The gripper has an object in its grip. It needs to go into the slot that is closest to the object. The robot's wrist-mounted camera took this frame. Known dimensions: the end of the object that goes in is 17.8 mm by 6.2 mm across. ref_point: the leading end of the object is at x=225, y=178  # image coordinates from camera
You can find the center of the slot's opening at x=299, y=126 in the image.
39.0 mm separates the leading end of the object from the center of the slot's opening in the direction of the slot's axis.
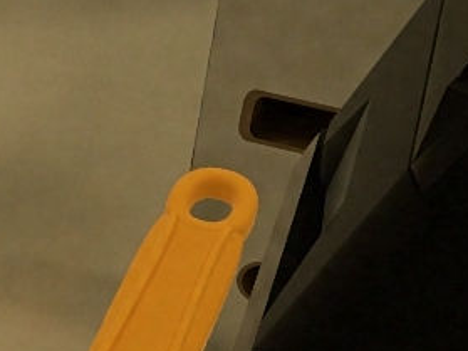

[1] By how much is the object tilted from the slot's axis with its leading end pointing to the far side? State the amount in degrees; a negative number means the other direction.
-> -2.1
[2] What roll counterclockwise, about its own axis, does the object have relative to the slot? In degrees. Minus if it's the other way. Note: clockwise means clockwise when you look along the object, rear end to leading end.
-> 0.4
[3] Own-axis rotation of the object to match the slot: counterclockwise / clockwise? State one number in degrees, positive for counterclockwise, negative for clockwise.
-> -0.4
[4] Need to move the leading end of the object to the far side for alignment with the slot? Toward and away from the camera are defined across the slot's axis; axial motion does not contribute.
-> yes
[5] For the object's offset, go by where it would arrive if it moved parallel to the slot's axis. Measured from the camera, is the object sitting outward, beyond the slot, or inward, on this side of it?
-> Inward
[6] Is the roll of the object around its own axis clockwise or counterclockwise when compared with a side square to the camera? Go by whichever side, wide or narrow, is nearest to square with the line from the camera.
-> counterclockwise
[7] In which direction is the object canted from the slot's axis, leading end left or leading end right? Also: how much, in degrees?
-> right, 1.8°
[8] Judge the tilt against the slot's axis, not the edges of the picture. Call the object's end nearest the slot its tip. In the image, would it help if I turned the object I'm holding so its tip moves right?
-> No
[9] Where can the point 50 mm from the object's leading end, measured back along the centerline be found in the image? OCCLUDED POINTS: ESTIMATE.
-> x=157, y=325
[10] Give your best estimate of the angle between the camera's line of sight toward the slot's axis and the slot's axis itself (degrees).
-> 29.9°
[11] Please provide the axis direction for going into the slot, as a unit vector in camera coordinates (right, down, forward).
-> [0.30, -0.60, 0.74]
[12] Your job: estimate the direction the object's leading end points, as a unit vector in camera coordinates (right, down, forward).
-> [0.33, -0.62, 0.71]
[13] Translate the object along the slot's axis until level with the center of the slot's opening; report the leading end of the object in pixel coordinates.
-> x=260, y=92
